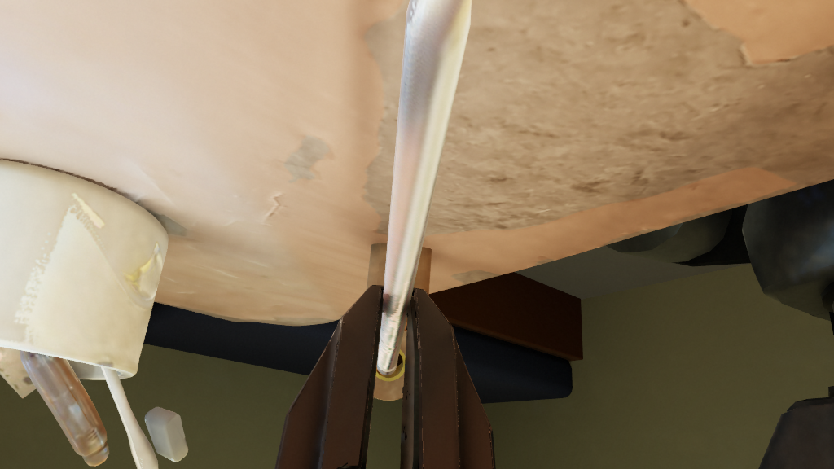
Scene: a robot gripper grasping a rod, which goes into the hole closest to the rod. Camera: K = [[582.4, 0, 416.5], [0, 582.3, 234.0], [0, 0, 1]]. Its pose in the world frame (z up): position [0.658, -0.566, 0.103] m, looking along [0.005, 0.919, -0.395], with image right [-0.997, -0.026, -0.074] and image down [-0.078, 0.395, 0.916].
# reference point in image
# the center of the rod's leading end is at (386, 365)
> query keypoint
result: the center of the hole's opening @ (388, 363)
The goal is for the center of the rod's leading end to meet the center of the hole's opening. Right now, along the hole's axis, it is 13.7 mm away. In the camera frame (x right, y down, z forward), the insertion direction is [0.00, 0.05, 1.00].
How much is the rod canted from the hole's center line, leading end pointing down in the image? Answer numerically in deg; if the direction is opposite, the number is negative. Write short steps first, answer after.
Leading end at (386, 365)
50 mm back along its center line: (392, 325)
If it were straight, that would be at (377, 396)
The difference has a component of 68.7 px up in the image
At about 3.64 px/mm, that's 68.7 / 3.64 = 18.9 mm
Its tail end leans asin(18.9 / 50) = 22° that way, so its leading end points down in the image
Final answer: +22

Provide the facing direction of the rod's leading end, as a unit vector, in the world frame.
[0.05, 1.00, 0.04]

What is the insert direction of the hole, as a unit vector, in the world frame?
[0.00, 0.94, -0.35]

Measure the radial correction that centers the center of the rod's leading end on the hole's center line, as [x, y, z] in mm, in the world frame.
[-0.1, 0.5, 1.4]

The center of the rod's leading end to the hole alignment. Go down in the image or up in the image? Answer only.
Down

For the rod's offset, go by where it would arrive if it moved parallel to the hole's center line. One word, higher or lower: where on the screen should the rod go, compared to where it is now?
lower

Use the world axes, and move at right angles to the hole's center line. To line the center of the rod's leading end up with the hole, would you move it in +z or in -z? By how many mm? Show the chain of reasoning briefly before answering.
Move right ≈ 0.0 mm, along [-1.00, -0.03, -0.07]
Move down in the image ≈ 1.5 mm, along [-0.08, 0.35, 0.94]
z: 0.0 × -0.07 + 1.5 × 0.94 = 1.4 mm
Final answer: +z, 1.4 mm

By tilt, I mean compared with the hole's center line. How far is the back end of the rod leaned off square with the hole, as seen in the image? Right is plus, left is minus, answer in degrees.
5°

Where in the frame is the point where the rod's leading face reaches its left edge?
(376, 365)

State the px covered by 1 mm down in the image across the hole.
2.6

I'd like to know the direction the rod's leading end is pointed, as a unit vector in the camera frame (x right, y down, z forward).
[-0.08, 0.43, 0.90]

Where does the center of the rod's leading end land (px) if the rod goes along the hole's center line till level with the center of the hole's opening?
(388, 359)
